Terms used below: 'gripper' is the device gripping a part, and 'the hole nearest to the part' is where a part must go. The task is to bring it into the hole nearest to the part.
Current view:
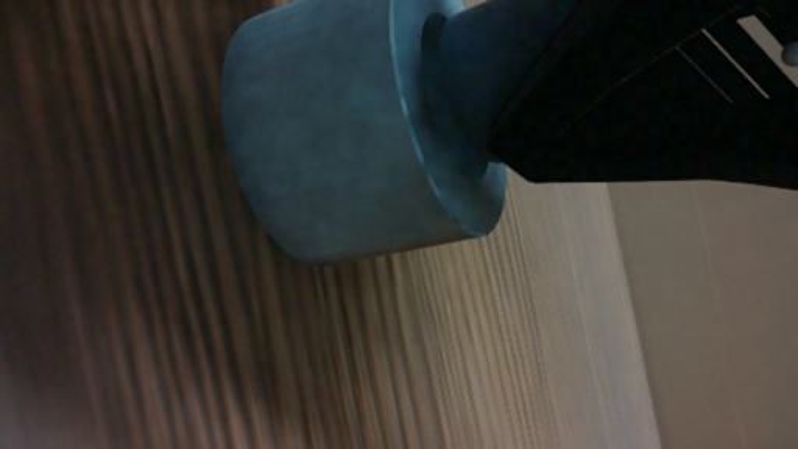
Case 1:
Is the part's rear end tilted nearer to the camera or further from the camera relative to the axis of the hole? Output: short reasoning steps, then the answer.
If it were straight, the part would be seen about 74° from end-on
It's seen about 63° from end-on
Its rear end leans 74 - 63 = 11° nearer to the camera, so its leading end points further from the camera
So: Nearer
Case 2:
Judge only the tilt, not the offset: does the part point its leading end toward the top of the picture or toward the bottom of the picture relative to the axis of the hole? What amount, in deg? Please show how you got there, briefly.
Leading end at (483, 87)
10 mm back along its center line: (525, 73)
If it were straight, that would be at (529, 74)
The difference has a component of 2.7 px toward the top of the picture
At about 5.03 px/mm, that's 2.7 / 5.03 = 0.5 mm
Its rear end leans asin(0.5 / 10) = 3° that way, so its leading end points toward the bottom of the picture
So: Down, 3 degrees
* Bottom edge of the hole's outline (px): (480, 180)
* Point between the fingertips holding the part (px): (514, 93)
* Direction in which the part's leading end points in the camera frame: [-0.79, 0.19, 0.59]
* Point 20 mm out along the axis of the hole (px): (549, 72)
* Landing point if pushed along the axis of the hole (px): (455, 95)
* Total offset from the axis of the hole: 1.8 mm
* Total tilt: 11 degrees
